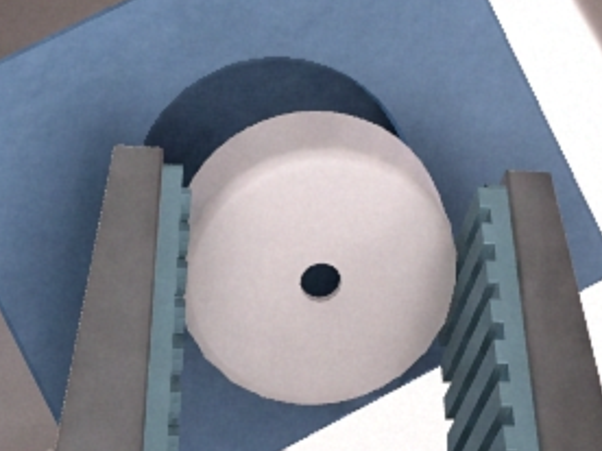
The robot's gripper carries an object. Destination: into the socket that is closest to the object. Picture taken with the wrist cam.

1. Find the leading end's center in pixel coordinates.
(311, 240)
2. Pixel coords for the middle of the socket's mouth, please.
(276, 201)
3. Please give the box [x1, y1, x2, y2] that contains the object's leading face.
[175, 112, 443, 363]
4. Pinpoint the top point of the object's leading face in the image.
(314, 110)
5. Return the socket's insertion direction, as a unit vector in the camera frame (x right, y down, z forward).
[-0.13, 0.02, 0.99]
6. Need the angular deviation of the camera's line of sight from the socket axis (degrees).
7.1 degrees
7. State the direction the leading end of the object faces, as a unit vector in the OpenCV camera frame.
[-0.14, -0.23, 0.96]
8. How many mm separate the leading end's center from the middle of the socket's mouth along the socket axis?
Hard to tell when looking along the axis: about 0 to 17 mm. A side view would help.
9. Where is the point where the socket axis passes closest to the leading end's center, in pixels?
(281, 213)
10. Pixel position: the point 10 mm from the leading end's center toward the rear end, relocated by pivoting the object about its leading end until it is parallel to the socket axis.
(318, 253)
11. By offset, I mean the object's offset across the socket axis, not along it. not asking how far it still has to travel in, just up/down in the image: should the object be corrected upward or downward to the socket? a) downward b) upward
b
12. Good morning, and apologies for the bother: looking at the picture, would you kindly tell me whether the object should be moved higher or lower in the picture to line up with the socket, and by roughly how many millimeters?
Higher, by 3 mm
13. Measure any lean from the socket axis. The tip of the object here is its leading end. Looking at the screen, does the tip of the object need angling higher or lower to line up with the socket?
Lower
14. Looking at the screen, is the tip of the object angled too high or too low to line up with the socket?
Too high
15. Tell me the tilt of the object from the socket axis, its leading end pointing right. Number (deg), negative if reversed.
-1.0
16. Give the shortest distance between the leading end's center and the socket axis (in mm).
5 mm
